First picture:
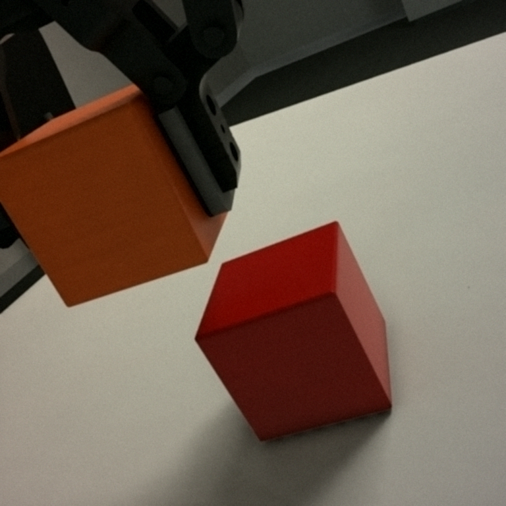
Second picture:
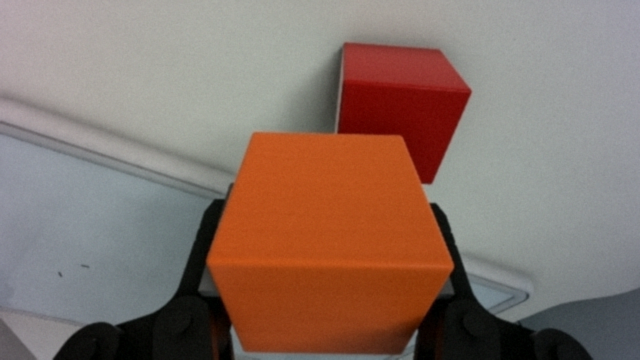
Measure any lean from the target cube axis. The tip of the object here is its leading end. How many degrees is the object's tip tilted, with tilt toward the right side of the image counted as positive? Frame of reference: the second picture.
-4°

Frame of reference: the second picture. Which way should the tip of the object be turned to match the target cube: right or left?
Right

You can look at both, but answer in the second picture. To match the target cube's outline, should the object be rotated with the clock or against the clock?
with

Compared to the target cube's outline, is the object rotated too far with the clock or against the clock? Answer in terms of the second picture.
against

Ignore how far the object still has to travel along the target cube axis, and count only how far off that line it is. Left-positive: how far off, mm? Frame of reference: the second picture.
29.4 mm

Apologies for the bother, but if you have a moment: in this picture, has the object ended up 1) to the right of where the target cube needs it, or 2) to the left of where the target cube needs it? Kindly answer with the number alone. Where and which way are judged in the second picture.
2

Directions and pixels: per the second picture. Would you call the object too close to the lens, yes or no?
No

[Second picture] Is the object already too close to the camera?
No
